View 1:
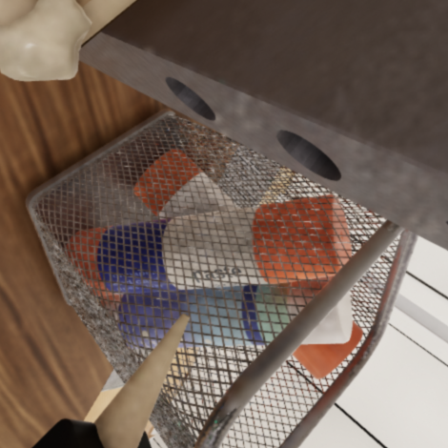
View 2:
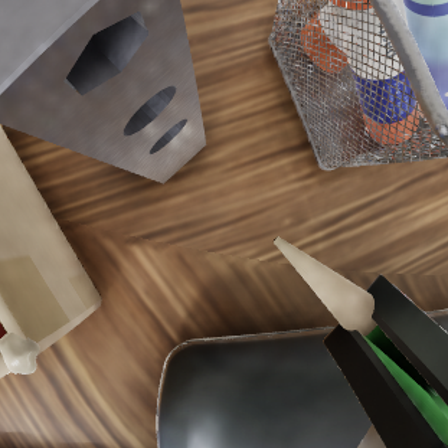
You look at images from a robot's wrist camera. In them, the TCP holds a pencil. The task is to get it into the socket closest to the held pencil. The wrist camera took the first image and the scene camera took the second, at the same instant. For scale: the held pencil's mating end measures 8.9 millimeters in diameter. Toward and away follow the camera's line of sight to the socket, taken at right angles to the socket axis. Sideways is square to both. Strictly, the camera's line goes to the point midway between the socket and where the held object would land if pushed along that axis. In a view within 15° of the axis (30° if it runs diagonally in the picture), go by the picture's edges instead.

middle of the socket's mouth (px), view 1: [307, 155]
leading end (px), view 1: [186, 315]
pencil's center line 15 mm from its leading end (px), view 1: [137, 398]
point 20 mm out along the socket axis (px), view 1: [236, 248]
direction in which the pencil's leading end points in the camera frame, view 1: [0.51, -0.85, 0.11]
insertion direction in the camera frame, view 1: [0.61, -0.77, 0.18]
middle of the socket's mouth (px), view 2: [150, 111]
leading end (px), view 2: [275, 238]
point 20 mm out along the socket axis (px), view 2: [222, 190]
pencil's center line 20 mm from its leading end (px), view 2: [351, 305]
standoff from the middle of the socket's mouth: 33 mm
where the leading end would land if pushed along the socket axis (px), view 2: [156, 107]
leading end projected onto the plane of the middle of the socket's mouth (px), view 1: [306, 158]
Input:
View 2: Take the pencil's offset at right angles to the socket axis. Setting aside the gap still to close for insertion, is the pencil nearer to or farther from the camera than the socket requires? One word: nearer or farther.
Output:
farther
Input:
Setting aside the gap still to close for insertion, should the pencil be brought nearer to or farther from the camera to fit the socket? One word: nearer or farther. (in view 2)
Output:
nearer
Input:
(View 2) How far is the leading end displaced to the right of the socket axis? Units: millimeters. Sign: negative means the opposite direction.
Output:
1
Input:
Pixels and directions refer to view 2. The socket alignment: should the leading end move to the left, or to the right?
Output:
left
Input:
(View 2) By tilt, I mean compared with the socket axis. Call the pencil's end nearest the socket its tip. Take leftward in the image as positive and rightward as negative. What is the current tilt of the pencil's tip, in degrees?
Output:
7.9°
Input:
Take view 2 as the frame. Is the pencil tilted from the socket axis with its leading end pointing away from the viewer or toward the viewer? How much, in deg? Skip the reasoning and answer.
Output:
3.0 deg away
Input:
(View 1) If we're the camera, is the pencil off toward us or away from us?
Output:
away from us
